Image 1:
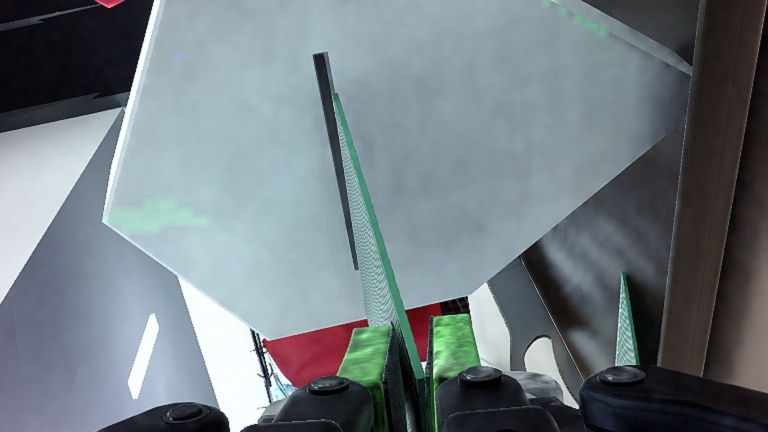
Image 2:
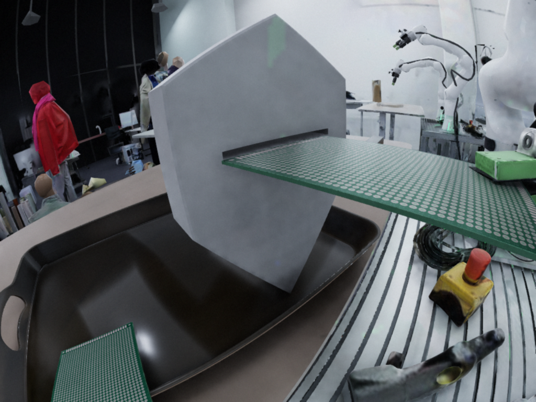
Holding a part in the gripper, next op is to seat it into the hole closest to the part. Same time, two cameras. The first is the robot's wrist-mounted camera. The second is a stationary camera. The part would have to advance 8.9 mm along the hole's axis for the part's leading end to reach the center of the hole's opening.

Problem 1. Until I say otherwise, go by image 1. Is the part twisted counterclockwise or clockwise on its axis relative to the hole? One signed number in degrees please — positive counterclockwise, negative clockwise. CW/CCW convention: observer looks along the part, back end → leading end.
-2
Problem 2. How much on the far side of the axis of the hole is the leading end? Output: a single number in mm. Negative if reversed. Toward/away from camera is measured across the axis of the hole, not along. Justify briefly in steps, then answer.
Image 1: leading end at x=352, y=210, hole at x=342, y=172
Image 2: leading end at x=284, y=146, hole at x=285, y=140
Let g be the gap along the axis, d the offset away from image 1's camera, and s the offset to the right in image 1
s ≈ -0.1 mm
In image 1 it looks 12.3 mm out along the axis: 0.56 g + 0.83 d = 12.3
In image 2 it looks 0.0 mm out along the axis: 0.69 g - 0.68 d + 0.25 s = 0.0
Solving: g = 8.8 mm, d = 8.9 mm
So: 8.9
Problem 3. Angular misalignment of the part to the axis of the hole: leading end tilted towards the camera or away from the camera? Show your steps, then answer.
If it were straight, the part would be seen about 37° from end-on
It's seen about 31° from end-on
Its back end leans 37 - 31 = 6° towards the camera, so its leading end points away from the camera
So: Away
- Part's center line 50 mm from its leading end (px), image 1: x=377, y=306
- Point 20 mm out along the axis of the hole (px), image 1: x=352, y=208
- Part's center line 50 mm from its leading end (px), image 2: x=372, y=161
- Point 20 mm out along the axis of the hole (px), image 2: x=310, y=145
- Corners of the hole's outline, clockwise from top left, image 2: x=222, y=152, x=328, y=128, x=328, y=134, x=223, y=160
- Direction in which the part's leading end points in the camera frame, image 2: [-0.69, -0.26, 0.67]
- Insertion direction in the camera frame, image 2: [-0.63, -0.30, 0.72]
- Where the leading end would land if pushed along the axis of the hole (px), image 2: x=273, y=144
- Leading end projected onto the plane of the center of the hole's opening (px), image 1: x=348, y=194
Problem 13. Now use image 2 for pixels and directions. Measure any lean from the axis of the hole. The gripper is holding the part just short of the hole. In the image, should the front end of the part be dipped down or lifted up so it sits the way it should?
up
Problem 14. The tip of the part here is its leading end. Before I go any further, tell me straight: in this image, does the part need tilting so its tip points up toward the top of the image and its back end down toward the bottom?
Yes
